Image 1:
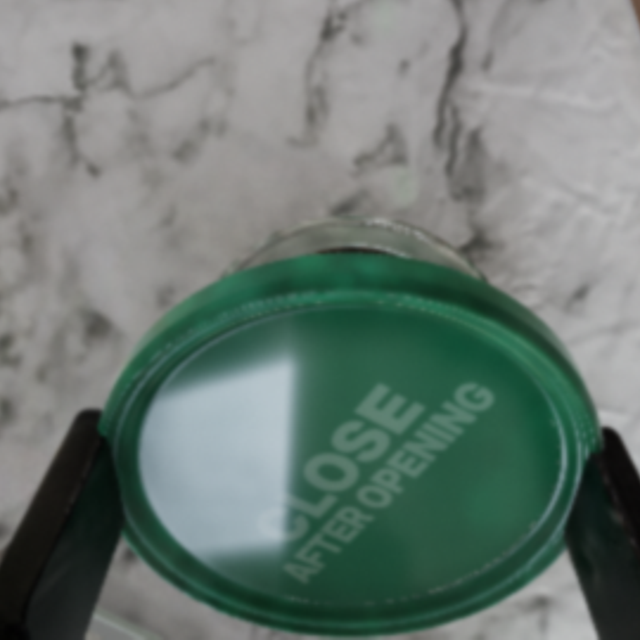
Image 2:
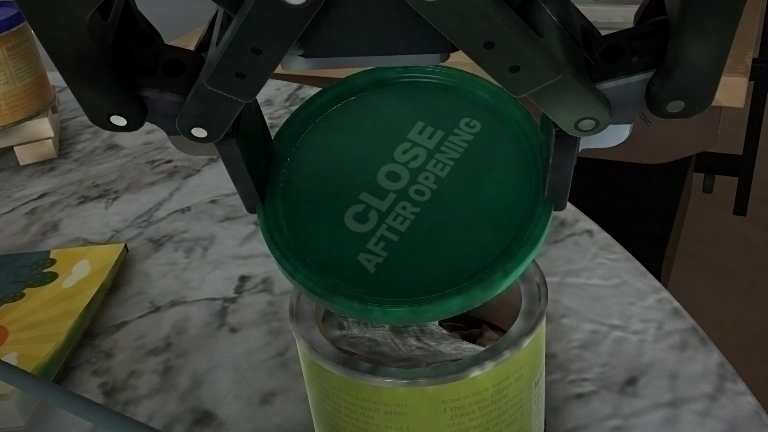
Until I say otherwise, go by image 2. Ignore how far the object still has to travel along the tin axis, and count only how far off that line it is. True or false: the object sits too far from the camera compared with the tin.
False
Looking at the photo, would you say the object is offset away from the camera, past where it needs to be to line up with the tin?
No
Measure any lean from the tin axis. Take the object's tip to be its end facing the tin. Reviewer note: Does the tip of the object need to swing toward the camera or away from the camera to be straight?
The tip needs to swing 27° toward the camera.
